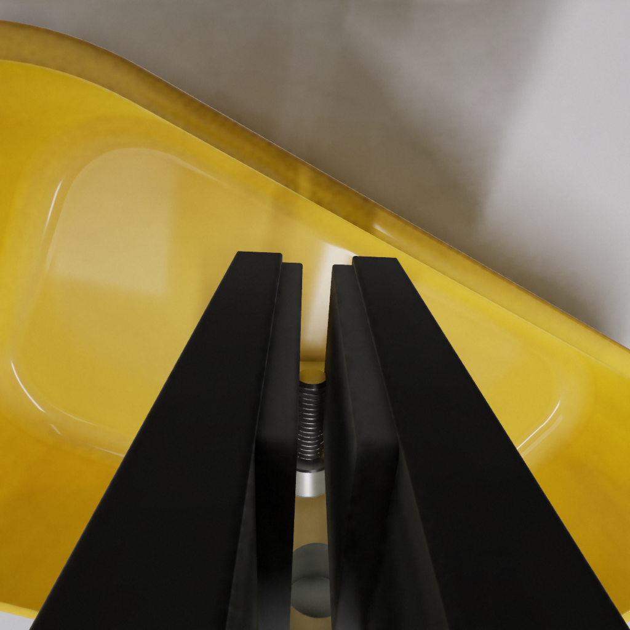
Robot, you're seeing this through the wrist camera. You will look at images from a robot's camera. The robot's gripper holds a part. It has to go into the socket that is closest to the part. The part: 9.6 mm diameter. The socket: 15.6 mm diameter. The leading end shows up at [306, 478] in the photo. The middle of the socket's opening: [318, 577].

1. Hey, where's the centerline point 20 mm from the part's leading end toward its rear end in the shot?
[311, 380]
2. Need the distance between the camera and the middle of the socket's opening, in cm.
10.5 cm
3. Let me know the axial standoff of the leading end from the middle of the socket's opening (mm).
29.9 mm
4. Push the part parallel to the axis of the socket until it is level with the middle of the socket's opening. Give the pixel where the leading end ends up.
[300, 580]
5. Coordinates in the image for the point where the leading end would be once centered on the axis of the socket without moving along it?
[327, 476]
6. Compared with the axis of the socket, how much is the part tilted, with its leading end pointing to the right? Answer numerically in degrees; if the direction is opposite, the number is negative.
0
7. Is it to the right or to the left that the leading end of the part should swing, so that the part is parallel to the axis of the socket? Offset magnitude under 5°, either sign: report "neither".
neither
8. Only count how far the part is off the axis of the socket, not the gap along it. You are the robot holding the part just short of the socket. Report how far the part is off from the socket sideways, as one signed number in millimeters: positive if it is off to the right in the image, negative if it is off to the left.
-3.6 mm
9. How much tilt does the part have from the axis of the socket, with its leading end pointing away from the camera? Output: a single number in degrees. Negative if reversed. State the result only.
-5
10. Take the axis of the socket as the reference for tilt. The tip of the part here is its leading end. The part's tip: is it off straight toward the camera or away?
Toward, by 5°.
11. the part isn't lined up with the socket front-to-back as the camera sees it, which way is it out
forward, toward the camera
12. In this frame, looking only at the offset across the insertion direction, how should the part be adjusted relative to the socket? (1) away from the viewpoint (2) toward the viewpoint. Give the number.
1
